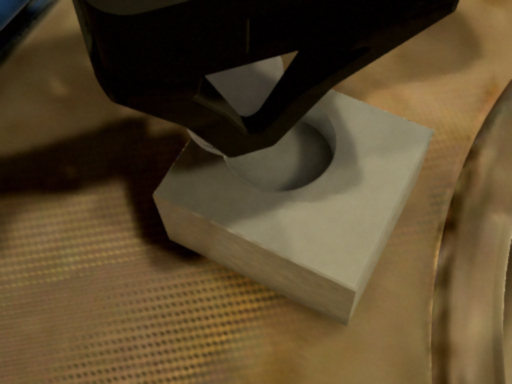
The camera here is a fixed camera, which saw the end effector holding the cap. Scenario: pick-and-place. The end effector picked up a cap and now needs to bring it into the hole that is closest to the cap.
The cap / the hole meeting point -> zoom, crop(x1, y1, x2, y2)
crop(120, 0, 420, 300)
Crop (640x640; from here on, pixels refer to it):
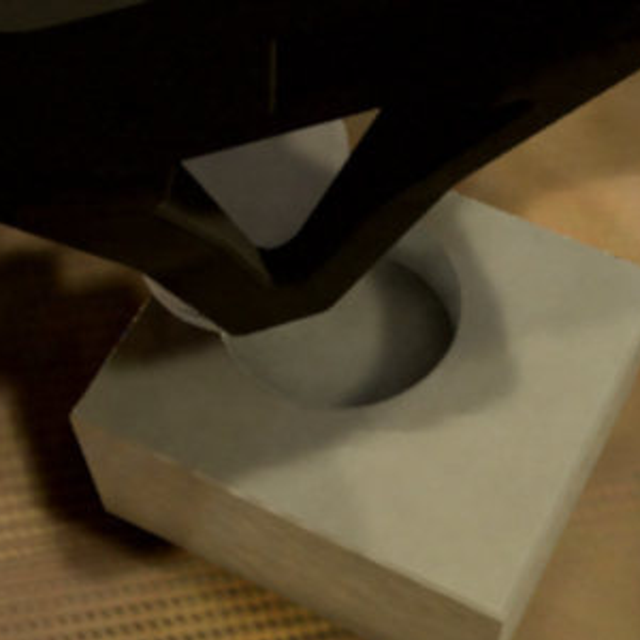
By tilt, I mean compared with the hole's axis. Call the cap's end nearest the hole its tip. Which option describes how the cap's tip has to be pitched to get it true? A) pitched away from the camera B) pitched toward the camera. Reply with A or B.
B
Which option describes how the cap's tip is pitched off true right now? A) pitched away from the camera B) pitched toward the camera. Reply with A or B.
A
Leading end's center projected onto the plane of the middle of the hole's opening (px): (250, 277)
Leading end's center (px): (244, 235)
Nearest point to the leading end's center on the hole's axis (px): (337, 259)
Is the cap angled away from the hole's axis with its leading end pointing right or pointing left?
Right
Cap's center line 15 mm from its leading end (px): (231, 176)
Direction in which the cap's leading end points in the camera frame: [0.09, 0.40, 0.91]
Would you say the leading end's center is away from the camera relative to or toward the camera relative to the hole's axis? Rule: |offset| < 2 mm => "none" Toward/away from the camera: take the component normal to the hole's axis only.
Away
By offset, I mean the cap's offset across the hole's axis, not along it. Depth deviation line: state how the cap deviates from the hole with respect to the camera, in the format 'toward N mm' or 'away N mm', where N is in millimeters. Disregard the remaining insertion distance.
away 5.1 mm
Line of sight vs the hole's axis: 32.2°
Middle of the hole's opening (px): (338, 300)
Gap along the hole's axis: 10.6 mm
